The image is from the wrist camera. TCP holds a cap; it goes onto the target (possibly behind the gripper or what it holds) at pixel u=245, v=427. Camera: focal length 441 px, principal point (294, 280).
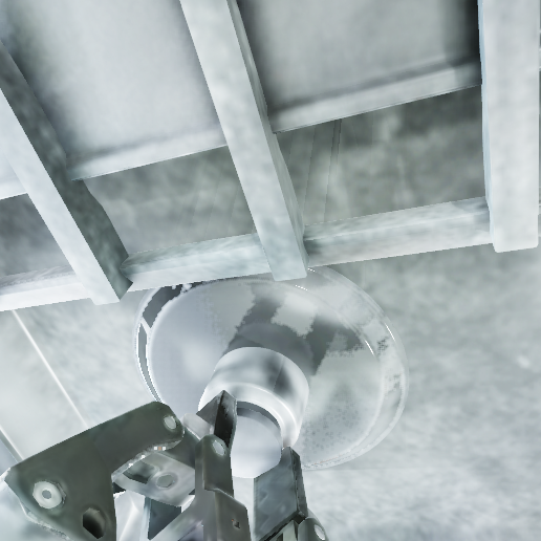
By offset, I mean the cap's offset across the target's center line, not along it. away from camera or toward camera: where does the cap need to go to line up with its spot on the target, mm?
toward camera, 4.0 mm

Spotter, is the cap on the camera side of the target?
No
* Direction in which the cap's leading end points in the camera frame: [0.14, -0.43, 0.89]
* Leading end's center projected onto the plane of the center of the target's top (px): (244, 434)
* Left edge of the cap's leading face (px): (204, 424)
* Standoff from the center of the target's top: 2.2 mm
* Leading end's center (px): (243, 438)
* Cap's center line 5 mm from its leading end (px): (240, 447)
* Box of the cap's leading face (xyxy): [203, 406, 283, 467]

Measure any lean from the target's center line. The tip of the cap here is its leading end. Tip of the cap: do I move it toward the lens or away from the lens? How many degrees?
Toward the lens, 4°

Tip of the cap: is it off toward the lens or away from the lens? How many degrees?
Away from the lens, 4°
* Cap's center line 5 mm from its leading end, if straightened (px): (239, 447)
